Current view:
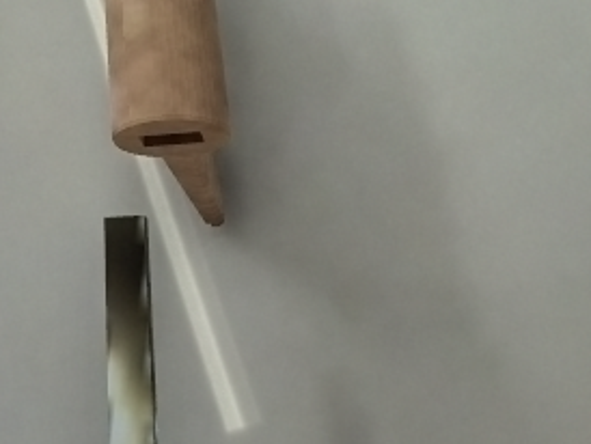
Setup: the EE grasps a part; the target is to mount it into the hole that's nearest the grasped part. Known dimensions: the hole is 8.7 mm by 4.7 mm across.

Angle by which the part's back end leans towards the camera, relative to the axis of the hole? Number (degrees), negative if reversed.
2

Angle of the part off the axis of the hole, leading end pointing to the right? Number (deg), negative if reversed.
1

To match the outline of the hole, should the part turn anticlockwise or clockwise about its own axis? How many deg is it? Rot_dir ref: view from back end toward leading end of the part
1° clockwise

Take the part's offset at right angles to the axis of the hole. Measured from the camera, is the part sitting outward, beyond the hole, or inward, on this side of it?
Outward

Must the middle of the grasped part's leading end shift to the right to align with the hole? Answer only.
yes

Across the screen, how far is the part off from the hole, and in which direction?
7.3 mm to the left

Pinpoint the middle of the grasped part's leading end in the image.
(125, 218)

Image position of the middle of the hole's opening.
(171, 139)

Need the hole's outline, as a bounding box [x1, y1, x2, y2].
[138, 131, 204, 147]

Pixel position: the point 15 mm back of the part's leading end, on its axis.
(129, 333)

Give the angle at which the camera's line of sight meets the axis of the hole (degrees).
72

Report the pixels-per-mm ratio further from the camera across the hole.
2.3

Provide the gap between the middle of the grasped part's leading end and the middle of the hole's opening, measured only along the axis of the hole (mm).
8.9

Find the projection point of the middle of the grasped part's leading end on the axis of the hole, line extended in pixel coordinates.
(177, 204)

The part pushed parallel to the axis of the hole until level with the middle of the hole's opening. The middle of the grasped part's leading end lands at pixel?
(122, 155)

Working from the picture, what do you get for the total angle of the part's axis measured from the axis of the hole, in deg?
2
